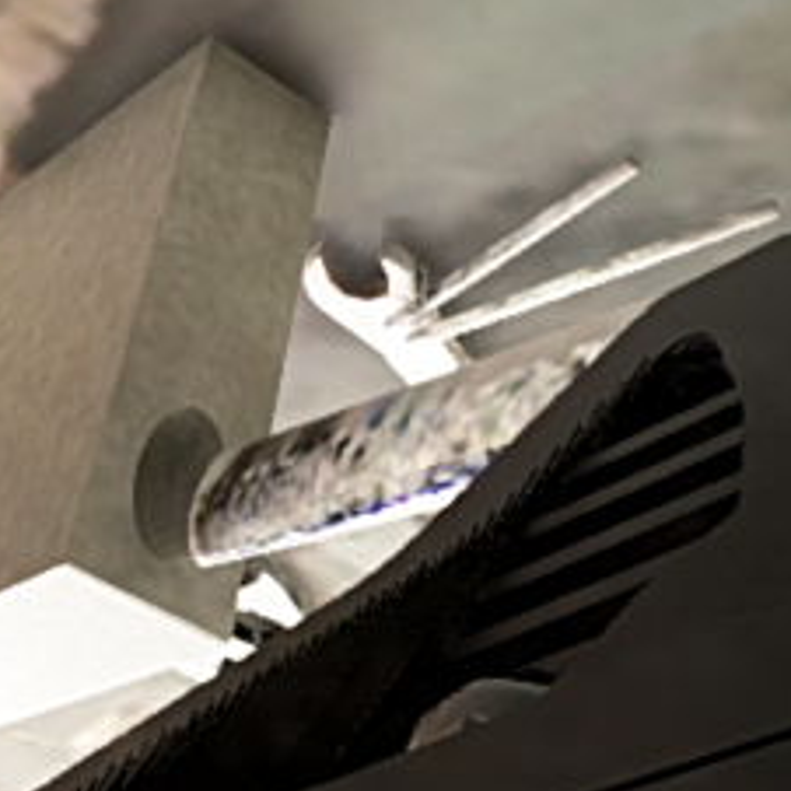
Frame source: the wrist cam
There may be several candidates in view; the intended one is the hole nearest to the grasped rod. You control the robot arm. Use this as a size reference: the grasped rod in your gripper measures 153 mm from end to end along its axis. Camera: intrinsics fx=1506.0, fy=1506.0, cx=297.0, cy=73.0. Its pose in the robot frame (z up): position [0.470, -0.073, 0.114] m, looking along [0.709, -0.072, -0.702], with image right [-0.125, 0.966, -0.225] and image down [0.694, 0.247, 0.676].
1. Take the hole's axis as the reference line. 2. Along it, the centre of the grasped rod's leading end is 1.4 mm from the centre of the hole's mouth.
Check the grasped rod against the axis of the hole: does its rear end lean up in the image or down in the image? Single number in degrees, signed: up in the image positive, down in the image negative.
-3.4

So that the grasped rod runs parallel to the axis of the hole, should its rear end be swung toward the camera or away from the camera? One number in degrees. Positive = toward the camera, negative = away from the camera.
-6.2

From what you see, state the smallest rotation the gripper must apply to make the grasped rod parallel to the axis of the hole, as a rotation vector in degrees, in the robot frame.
[-4, -6, -2]

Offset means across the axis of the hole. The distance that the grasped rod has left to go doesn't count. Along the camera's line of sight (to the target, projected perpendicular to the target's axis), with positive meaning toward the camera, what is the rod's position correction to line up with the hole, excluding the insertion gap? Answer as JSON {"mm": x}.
{"mm": 1.9}

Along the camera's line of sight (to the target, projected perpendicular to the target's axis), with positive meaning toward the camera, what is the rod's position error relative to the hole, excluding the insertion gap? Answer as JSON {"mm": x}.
{"mm": -1.9}

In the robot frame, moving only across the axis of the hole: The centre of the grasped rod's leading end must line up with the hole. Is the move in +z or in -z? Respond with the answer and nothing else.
-z

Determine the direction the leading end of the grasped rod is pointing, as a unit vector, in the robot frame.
[0.85, -0.52, -0.12]

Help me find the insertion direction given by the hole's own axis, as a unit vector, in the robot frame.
[0.84, -0.55, 0.00]
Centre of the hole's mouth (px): (181, 482)
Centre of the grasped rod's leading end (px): (215, 508)
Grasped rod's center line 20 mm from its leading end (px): (326, 473)
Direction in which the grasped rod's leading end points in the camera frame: [-0.58, 0.38, 0.72]
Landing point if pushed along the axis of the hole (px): (207, 511)
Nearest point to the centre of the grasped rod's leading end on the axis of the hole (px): (188, 478)
